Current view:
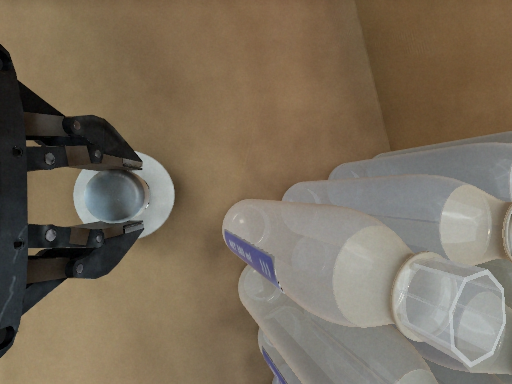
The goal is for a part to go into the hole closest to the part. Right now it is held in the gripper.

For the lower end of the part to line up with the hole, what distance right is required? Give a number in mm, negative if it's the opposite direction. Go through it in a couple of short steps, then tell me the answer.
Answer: Leading end at [122, 195], hole at [127, 195]
Gap along the axis ≈ 34.9 mm
Pushed straight in, it lands at [128, 195]
Its miss has a component of 1.2 px right
Scale that way ≈ 1.45 px/mm
Offset = 1.2 / 1.45 = 0.8 mm
Final answer: -0.8
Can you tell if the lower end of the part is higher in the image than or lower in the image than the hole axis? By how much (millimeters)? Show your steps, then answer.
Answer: Leading end at [122, 195], hole at [127, 195]
Gap along the axis ≈ 34.9 mm
Pushed straight in, it lands at [128, 195]
Its miss has a component of 0.3 px up in the image
Scale that way ≈ 1.3 px/mm
Offset = 0.3 / 1.3 = 0.2 mm
Final answer: higher, 0.2 mm
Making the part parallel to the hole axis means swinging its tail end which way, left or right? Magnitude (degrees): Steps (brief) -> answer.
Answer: Leading end at [122, 195]
10 mm back along its center line: [117, 195]
If it were straight, that would be at [120, 195]
The difference has a component of 2.2 px left
At about 1.88 px/mm, that's 2.2 / 1.88 = 1.2 mm
Its tail end leans asin(1.2 / 10) = 7° that way, so its leading end points right
Final answer: right, 7 degrees
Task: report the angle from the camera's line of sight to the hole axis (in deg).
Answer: 6 degrees
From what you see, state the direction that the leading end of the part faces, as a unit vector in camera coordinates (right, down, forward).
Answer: [-0.25, 0.00, 0.97]
